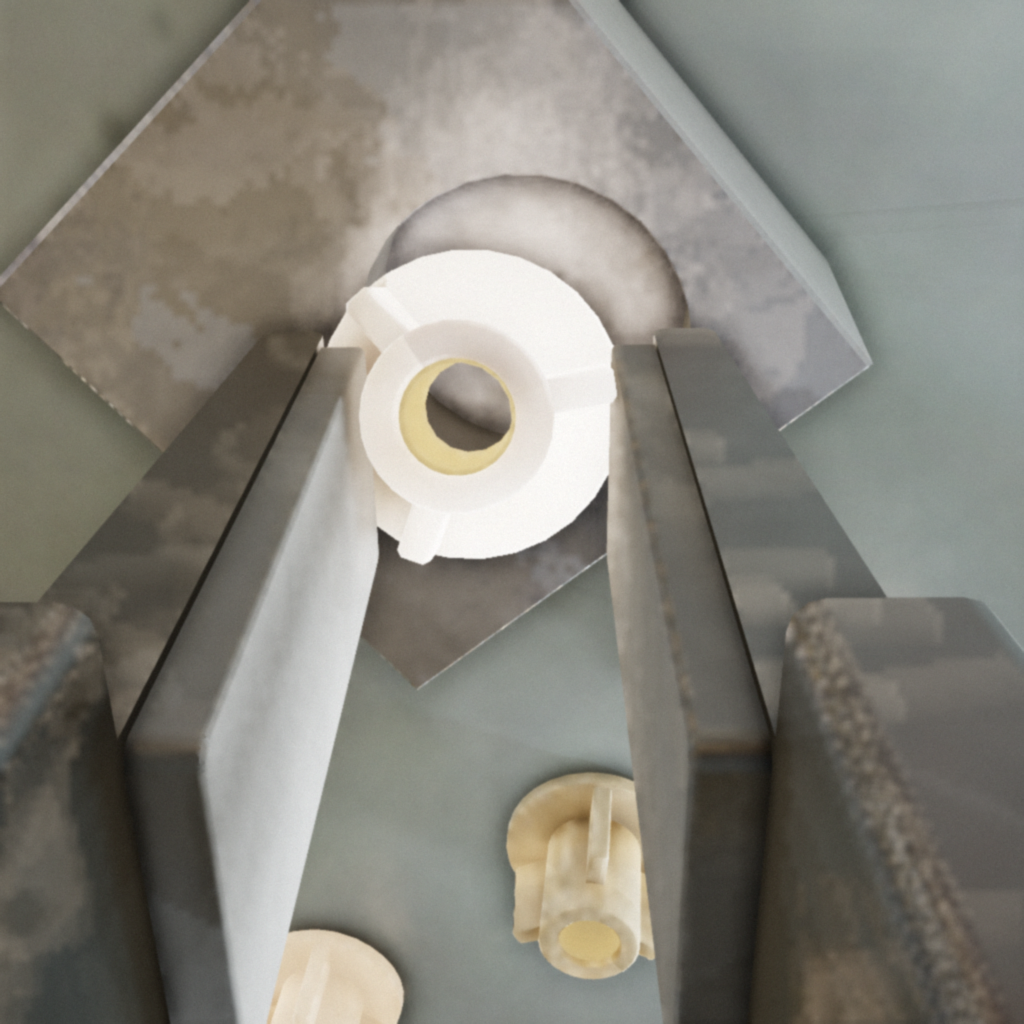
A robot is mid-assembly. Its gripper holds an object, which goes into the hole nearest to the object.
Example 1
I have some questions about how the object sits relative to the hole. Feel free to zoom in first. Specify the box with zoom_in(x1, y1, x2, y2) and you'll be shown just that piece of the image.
zoom_in(180, 80, 810, 710)
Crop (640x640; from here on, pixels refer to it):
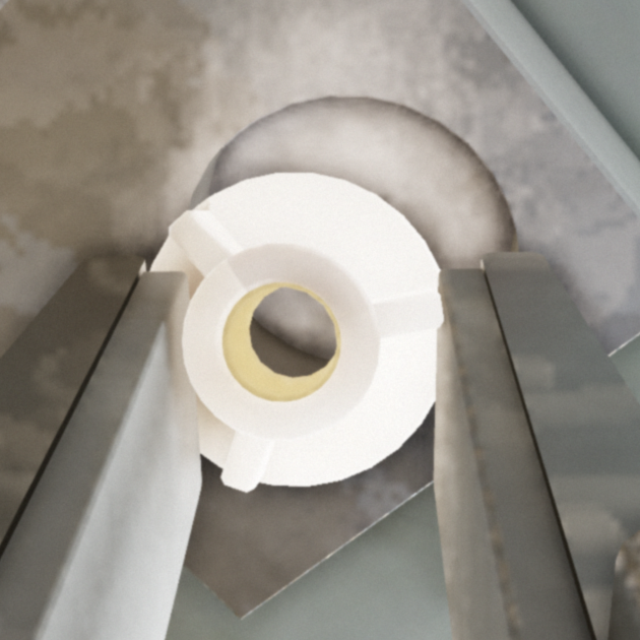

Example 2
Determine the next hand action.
Swing the object's back end 21 deg further from the camera, pivoting on its leading end. Move the object 2.5 mm to the right and 3.3 mm nearer to the camera. Then slide it straight in.
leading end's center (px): [296, 330]
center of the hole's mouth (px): [348, 265]
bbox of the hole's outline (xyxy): [182, 95, 518, 414]
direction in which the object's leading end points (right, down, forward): [0.02, -0.13, 0.99]
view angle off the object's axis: 4 deg
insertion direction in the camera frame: [0.10, -0.47, 0.88]
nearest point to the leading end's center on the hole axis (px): [338, 301]
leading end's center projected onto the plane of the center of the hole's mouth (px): [308, 293]
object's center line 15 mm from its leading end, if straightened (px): [267, 418]
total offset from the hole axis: 4.2 mm
